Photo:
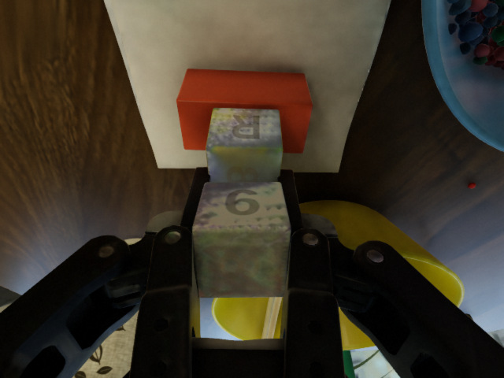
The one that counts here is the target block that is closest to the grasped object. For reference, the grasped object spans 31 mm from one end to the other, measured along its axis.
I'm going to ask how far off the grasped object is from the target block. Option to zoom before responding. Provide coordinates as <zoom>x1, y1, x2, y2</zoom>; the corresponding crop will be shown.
<zoom>110, 120, 360, 370</zoom>
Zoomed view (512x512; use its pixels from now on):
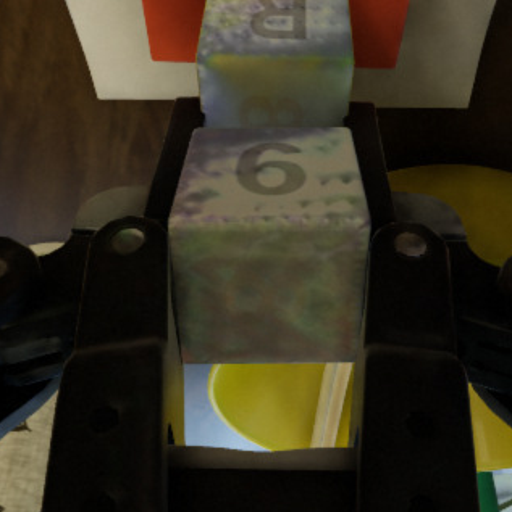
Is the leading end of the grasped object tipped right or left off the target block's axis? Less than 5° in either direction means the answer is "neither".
neither
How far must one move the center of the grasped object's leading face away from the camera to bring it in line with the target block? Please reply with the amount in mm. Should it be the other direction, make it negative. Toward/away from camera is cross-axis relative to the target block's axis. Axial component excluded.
-9.4
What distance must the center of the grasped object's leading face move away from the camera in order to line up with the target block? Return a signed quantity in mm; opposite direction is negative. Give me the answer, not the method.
-9.4
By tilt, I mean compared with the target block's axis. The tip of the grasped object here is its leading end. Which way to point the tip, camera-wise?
Toward the camera.
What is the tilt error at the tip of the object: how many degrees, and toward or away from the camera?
17° away from the camera
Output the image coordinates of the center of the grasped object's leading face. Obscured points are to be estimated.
(272, 191)
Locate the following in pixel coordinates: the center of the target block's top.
(274, 117)
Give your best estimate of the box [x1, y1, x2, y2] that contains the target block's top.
[194, 57, 356, 167]
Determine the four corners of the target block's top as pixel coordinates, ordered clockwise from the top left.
(194, 57), (356, 61), (341, 167), (205, 164)
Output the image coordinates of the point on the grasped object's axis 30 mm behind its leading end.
(269, 298)
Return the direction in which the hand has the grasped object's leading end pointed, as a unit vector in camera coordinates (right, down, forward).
[-0.01, -0.48, 0.88]
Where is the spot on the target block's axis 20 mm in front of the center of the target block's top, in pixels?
(272, 195)
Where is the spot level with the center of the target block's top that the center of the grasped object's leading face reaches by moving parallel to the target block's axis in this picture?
(273, 149)
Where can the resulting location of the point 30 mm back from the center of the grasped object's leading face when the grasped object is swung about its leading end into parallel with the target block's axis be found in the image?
(267, 333)
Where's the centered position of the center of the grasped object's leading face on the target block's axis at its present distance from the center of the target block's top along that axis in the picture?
(273, 159)
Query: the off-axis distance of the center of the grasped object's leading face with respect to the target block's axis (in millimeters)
9.4 mm
